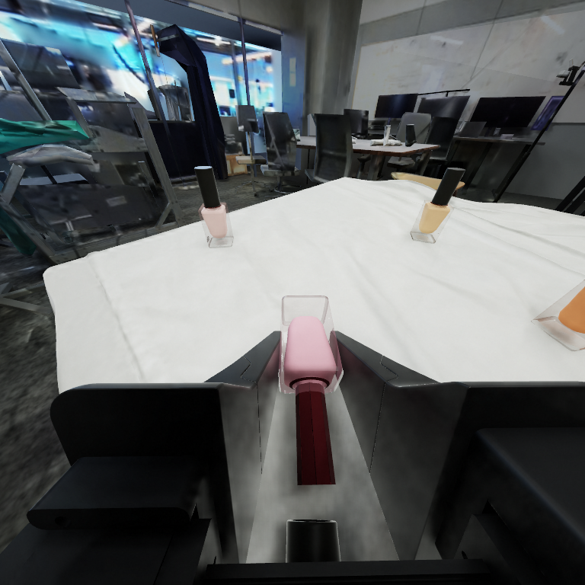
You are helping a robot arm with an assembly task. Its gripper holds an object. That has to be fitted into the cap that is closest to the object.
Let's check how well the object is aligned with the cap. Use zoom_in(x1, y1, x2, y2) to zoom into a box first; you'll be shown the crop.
zoom_in(210, 310, 470, 570)
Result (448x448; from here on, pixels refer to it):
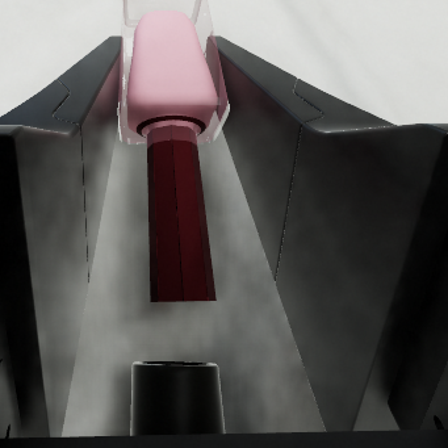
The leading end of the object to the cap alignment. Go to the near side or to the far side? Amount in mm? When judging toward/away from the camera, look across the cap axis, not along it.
Hard to tell from this view: somewhere between 0 mm and 23 mm to the far side. I'd look again from closer, or from another side.
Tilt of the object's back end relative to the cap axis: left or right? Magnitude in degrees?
1° left
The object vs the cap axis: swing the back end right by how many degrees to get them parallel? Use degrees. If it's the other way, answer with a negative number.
+1
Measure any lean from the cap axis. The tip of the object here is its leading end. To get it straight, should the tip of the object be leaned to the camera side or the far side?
Lean it 3° to the camera side.
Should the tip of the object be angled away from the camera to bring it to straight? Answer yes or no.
no
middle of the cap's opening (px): (174, 363)
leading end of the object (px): (183, 301)
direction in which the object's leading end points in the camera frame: [0.01, 0.71, -0.71]
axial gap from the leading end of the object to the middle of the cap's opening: 8 mm
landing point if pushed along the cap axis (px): (187, 366)
